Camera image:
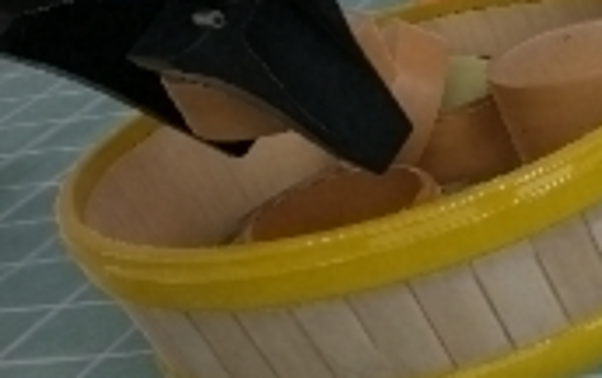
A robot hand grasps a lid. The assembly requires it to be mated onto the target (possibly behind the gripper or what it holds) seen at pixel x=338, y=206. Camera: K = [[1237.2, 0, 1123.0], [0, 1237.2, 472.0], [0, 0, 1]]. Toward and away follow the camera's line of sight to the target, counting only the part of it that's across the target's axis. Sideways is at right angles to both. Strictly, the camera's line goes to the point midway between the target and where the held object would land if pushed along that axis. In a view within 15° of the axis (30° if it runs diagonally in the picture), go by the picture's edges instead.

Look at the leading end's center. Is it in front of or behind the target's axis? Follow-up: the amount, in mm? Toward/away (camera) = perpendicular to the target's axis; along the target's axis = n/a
Unclear from this view: probably between 6.0 mm in front and 7.0 mm behind. I'd look again from closer, or from another side.
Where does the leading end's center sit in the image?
(297, 99)
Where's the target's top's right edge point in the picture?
(425, 174)
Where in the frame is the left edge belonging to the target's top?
(245, 240)
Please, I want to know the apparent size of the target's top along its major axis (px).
191
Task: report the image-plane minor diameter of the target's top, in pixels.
65
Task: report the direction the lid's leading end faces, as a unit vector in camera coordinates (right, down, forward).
[0.11, 0.77, 0.63]
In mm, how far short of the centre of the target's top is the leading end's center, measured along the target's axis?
34.8 mm
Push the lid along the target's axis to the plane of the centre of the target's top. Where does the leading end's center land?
(354, 195)
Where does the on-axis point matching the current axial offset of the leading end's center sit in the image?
(279, 109)
